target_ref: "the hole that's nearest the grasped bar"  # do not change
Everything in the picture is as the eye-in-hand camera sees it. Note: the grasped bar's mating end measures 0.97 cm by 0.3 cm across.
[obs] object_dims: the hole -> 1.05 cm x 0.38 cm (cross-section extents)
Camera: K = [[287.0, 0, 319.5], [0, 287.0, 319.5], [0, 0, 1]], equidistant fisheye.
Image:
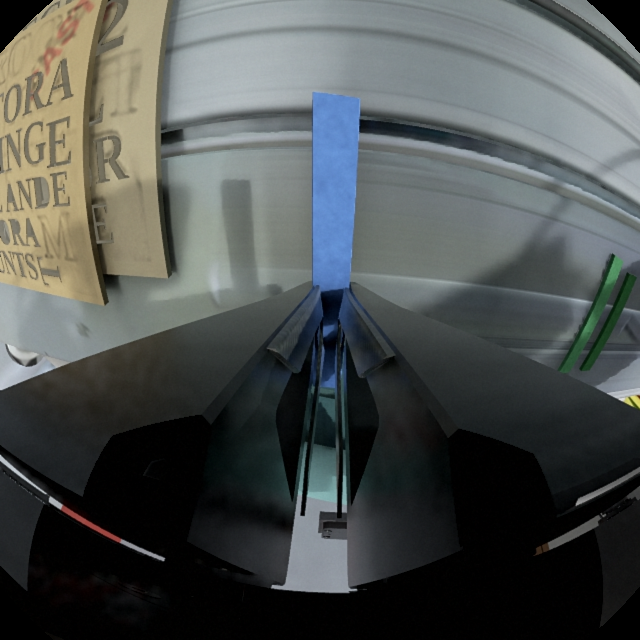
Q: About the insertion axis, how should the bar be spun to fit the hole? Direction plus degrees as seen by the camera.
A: CW 11°

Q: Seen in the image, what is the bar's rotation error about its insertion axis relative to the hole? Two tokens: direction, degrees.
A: anticlockwise 11

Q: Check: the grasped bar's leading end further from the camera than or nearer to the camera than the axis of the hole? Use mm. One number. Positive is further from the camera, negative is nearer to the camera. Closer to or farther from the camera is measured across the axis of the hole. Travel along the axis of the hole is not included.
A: +2

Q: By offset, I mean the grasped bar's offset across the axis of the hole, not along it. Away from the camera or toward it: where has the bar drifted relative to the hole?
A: Away from it

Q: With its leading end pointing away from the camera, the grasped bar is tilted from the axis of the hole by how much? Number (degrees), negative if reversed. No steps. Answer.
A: +1

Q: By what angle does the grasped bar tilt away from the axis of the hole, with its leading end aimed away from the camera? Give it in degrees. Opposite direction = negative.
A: +1

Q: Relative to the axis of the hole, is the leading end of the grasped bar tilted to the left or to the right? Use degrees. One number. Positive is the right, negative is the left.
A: +1

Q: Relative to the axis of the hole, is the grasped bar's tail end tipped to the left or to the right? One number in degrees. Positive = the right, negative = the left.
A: -1

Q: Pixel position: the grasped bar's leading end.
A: [326, 384]

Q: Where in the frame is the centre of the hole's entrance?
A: [324, 393]

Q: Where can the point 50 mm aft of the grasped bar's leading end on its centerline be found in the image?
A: [333, 245]

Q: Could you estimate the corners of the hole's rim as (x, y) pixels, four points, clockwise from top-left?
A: [311, 386], [340, 391], [338, 400], [308, 394]

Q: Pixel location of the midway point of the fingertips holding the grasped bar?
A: [329, 301]

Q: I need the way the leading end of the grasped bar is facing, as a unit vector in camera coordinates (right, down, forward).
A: [-0.02, 0.82, 0.57]

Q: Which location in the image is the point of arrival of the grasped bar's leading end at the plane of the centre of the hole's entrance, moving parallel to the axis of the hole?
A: [326, 388]

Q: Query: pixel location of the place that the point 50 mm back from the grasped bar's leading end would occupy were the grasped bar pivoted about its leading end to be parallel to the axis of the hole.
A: [335, 244]

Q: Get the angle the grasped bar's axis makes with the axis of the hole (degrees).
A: 1 deg
